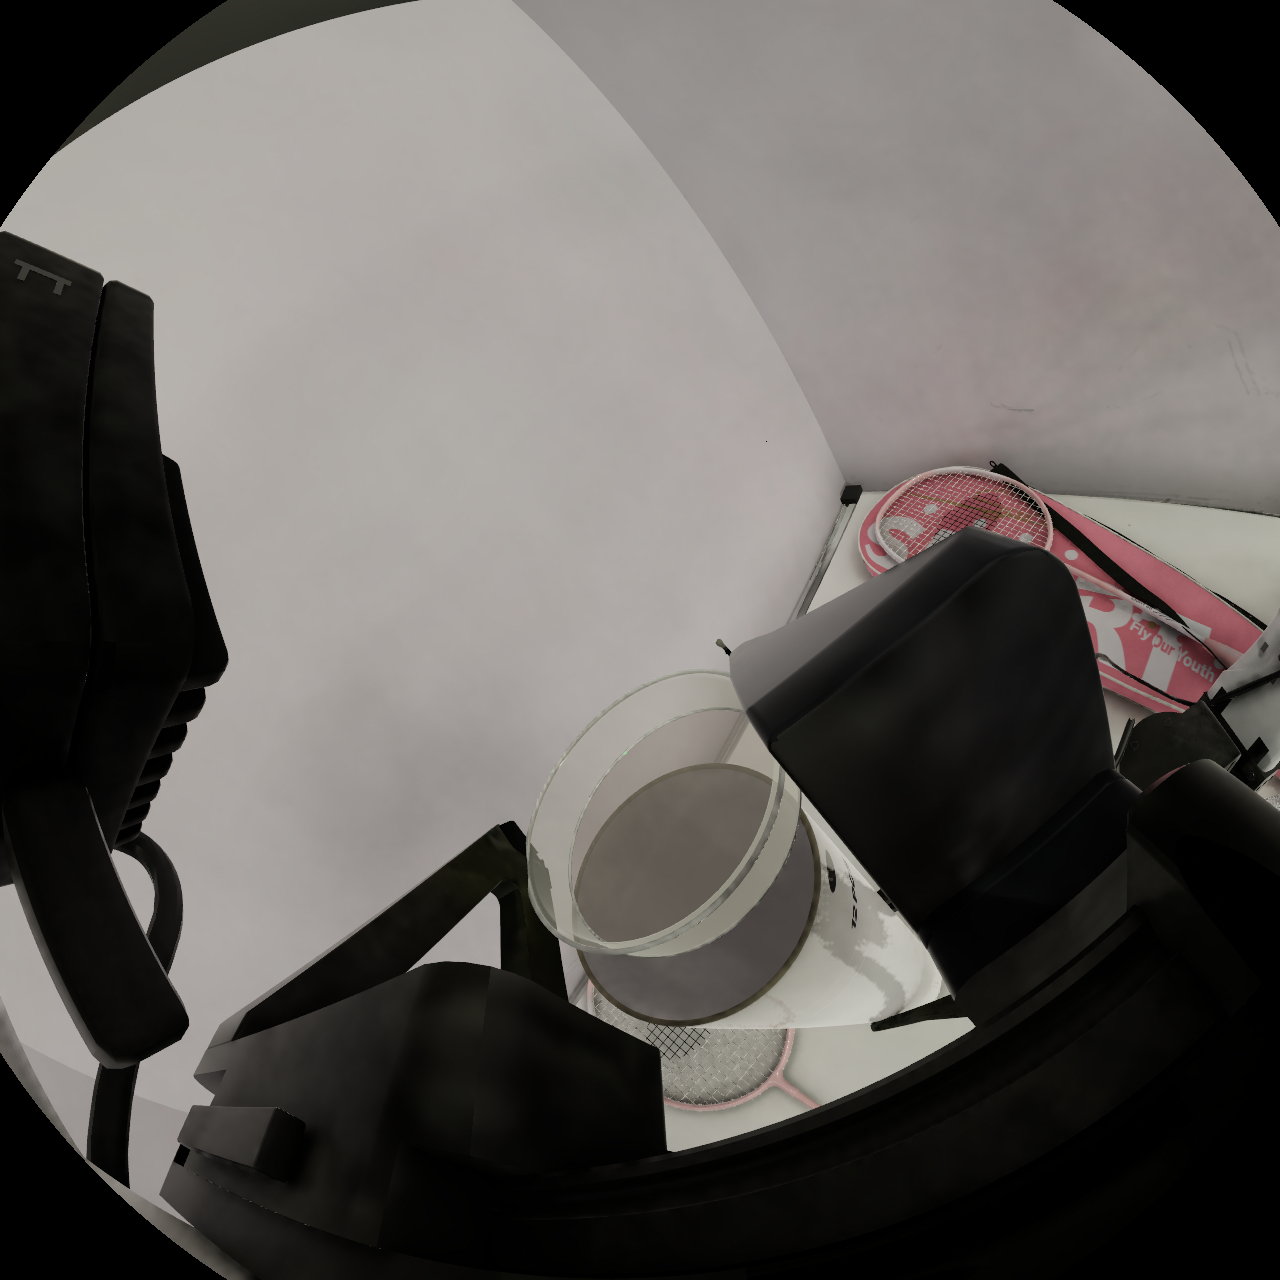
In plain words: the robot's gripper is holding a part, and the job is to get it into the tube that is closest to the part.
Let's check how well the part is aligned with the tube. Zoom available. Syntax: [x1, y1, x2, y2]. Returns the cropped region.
[440, 650, 950, 1160]
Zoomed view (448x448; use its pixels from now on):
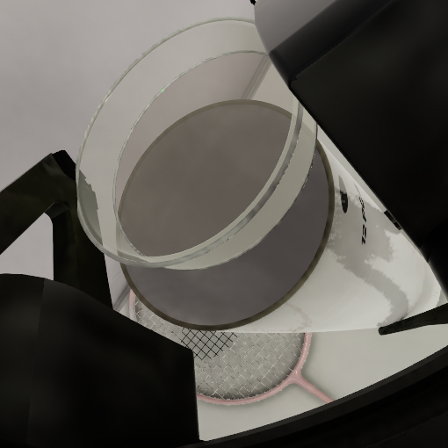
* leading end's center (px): (204, 152)
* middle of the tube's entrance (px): (212, 208)
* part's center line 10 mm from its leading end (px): (180, 135)
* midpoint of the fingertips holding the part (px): (164, 105)
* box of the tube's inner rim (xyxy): [120, 103, 328, 325]
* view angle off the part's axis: 45 degrees
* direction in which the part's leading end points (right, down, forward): [0.61, 0.63, 0.49]

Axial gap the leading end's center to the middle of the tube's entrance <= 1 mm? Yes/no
no
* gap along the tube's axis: 10.8 mm
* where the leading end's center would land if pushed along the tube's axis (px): (224, 166)

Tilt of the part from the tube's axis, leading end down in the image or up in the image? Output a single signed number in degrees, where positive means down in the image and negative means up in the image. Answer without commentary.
1

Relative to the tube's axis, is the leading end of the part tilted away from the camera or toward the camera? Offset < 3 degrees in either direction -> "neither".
toward

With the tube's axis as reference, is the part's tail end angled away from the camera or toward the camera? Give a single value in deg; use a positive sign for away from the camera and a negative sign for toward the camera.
6

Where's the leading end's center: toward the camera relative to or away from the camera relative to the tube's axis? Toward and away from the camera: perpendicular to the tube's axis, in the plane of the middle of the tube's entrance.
away

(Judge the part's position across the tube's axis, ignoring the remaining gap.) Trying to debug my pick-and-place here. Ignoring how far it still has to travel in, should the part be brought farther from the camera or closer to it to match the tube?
Closer
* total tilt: 6 degrees
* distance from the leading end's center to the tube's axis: 12.1 mm
